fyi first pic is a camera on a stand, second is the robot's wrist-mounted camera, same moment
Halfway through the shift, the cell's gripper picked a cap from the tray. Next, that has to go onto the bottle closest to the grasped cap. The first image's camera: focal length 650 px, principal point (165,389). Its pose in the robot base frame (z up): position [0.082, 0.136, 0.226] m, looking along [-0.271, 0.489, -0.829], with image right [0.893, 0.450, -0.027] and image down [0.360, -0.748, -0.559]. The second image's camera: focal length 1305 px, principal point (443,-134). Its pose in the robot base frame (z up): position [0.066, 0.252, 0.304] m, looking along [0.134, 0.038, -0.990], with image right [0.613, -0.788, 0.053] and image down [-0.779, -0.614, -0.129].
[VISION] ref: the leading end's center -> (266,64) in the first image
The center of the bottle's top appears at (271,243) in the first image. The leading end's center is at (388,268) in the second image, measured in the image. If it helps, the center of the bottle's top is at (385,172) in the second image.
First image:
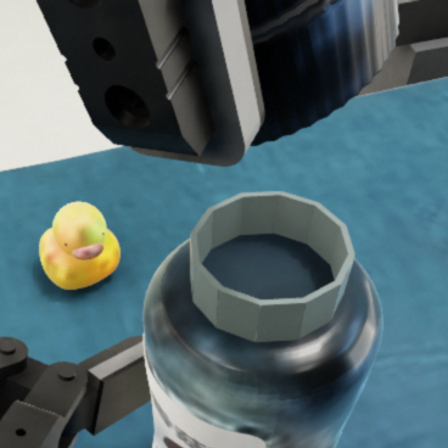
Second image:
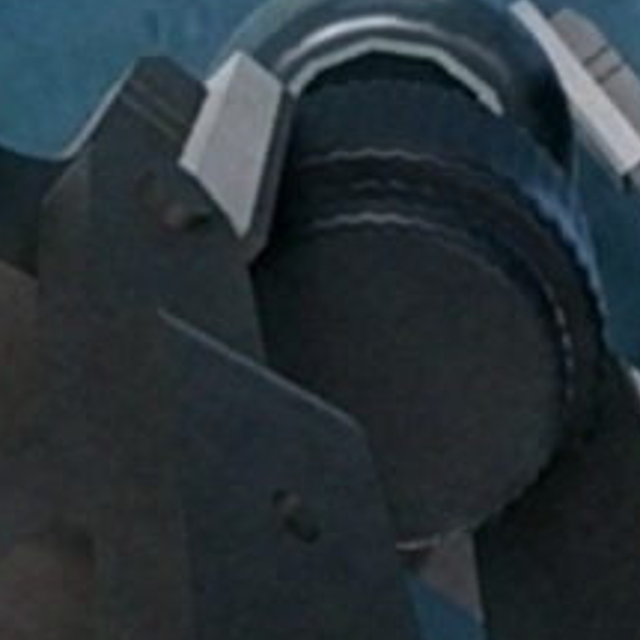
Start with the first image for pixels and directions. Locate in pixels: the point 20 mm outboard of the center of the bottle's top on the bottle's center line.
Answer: (282,166)
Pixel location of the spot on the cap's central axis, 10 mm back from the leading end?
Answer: (250,5)
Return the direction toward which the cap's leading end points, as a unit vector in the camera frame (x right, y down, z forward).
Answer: [0.38, 0.52, 0.76]
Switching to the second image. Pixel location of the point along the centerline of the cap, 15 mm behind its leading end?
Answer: (377,354)
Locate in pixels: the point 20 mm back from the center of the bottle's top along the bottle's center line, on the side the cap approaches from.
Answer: (386,190)
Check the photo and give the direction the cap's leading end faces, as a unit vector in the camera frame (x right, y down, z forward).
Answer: [0.03, -0.22, 0.98]
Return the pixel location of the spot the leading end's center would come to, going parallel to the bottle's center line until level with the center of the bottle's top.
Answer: (385,214)
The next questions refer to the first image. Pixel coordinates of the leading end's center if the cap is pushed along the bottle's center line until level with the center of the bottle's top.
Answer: (247,247)
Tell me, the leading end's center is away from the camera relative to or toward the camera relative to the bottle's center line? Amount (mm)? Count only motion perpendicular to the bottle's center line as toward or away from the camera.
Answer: Toward, 1.9 mm
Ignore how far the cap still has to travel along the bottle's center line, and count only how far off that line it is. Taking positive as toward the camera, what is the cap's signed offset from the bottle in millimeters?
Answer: +1.9 mm
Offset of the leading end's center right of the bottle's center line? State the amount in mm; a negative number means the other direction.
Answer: -5.0
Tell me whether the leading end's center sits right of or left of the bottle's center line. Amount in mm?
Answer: Left, 5.0 mm
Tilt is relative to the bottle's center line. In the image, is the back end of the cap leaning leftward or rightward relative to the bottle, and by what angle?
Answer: Leftward, 20°
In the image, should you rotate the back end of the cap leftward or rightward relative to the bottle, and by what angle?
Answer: Rightward, 20°
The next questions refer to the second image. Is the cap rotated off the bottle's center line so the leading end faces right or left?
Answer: Right
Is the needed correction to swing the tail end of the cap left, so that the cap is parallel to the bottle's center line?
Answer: No
